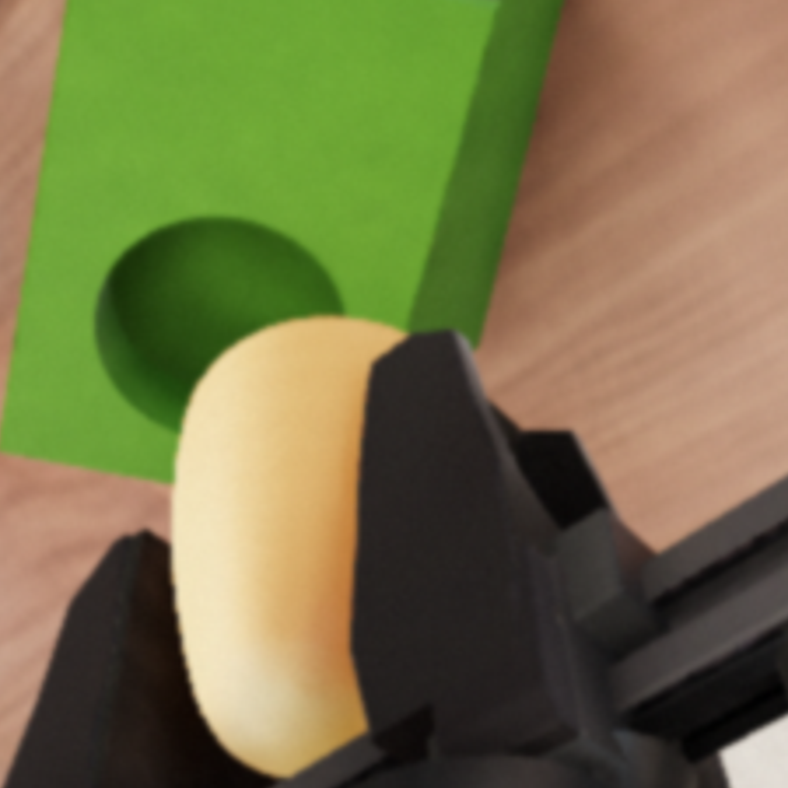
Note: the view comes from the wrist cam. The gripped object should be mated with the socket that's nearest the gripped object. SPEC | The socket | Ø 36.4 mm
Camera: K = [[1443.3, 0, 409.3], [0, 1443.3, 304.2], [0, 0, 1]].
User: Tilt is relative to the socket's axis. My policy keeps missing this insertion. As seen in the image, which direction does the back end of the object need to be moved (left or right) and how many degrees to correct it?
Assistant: Right, 5 degrees

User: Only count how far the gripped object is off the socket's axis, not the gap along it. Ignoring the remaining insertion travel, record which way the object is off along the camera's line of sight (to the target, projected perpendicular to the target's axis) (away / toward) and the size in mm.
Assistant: Toward, 12.1 mm

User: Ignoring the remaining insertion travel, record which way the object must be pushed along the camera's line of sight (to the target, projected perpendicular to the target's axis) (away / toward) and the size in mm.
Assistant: Away, 12.1 mm

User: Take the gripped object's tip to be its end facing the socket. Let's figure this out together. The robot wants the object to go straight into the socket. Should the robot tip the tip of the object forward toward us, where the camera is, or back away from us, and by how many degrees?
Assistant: Back away from us, 4 degrees.

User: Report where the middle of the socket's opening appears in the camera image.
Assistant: [221, 332]

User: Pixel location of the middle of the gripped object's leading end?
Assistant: [340, 448]

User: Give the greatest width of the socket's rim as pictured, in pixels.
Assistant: 253

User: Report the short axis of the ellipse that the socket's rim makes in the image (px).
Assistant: 222

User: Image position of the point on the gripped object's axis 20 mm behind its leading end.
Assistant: [320, 563]

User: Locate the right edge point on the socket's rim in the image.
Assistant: [346, 343]

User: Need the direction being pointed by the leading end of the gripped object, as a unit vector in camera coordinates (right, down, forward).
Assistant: [0.06, -0.48, 0.88]

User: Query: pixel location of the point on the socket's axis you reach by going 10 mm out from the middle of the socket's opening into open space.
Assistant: [215, 364]

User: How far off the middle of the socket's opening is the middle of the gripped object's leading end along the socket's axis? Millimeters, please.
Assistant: 49.7 mm

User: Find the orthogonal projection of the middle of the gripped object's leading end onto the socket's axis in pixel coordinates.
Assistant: [188, 528]

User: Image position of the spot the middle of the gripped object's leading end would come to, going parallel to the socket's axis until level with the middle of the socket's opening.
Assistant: [341, 267]
